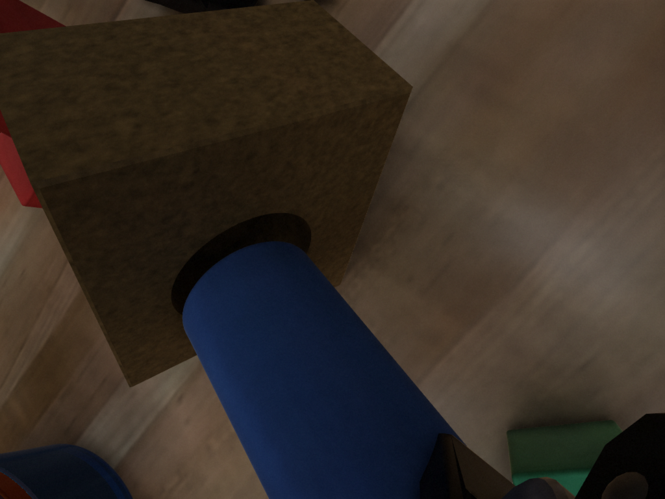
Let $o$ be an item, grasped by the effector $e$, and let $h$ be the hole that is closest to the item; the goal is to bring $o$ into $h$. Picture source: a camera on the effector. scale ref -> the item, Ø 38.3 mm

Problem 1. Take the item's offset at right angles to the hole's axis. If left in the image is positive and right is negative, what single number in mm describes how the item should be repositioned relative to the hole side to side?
-3 mm
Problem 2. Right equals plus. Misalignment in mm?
-3 mm
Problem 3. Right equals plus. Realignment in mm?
3 mm
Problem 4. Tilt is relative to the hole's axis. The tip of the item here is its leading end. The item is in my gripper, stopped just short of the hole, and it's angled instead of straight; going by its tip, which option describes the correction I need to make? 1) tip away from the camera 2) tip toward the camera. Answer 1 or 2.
2
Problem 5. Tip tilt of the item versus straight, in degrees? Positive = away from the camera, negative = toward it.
+10.1°
